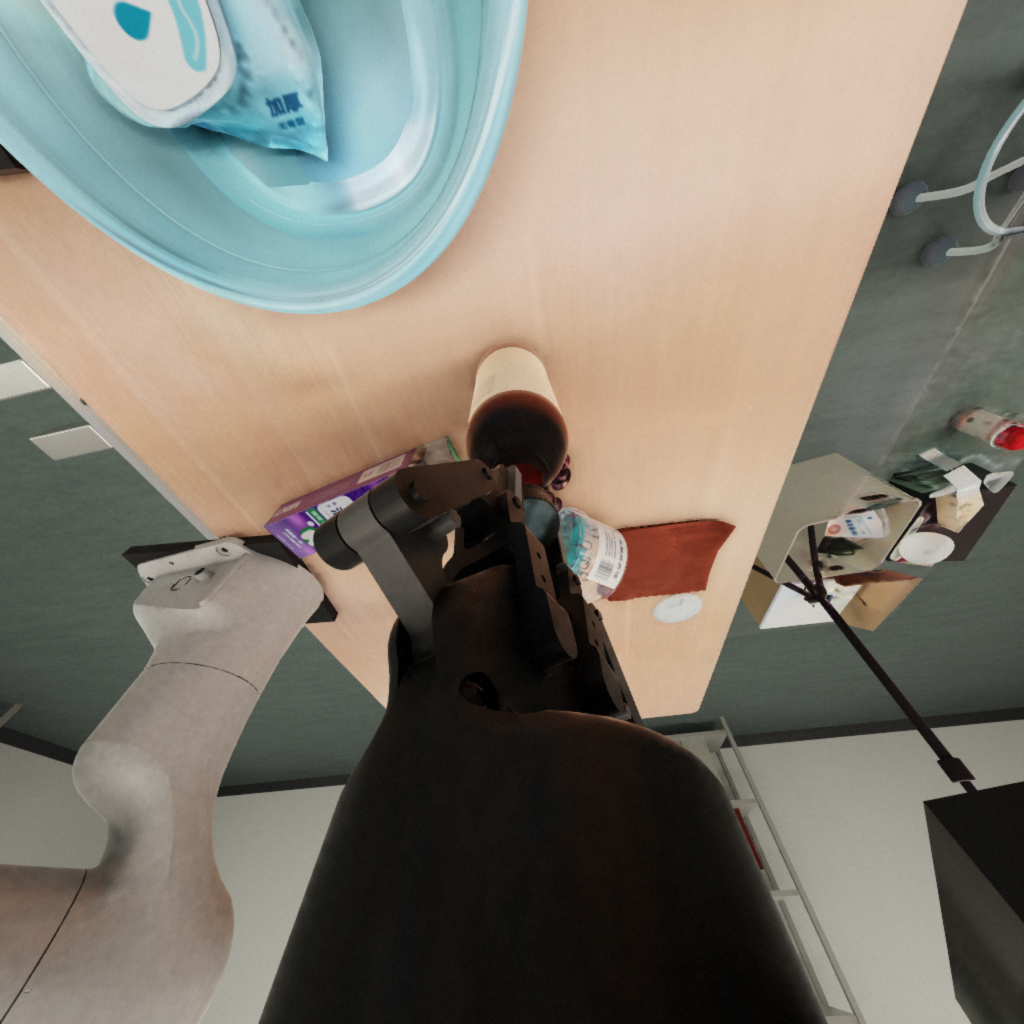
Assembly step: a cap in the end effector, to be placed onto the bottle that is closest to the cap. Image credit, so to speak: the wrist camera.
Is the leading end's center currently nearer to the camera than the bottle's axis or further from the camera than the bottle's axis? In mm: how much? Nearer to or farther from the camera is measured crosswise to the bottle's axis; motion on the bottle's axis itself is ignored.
further, 5 mm
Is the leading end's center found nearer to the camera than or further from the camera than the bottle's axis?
further
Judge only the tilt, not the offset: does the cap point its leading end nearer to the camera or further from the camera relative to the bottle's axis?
further
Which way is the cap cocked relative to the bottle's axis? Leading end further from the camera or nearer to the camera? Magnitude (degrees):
further, 13 deg
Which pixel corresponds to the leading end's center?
(522, 511)
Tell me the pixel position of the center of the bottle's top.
(519, 476)
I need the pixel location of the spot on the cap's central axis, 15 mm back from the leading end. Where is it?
(528, 525)
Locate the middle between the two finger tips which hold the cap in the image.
(520, 511)
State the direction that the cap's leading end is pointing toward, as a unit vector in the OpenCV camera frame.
[-0.13, -0.42, 0.90]
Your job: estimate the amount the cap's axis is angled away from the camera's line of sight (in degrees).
27 deg
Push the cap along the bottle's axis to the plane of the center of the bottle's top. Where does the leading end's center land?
(520, 484)
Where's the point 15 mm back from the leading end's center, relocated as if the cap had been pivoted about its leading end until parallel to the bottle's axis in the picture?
(524, 531)
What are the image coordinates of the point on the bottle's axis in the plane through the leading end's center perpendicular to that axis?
(522, 503)
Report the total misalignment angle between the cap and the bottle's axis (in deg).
15 deg
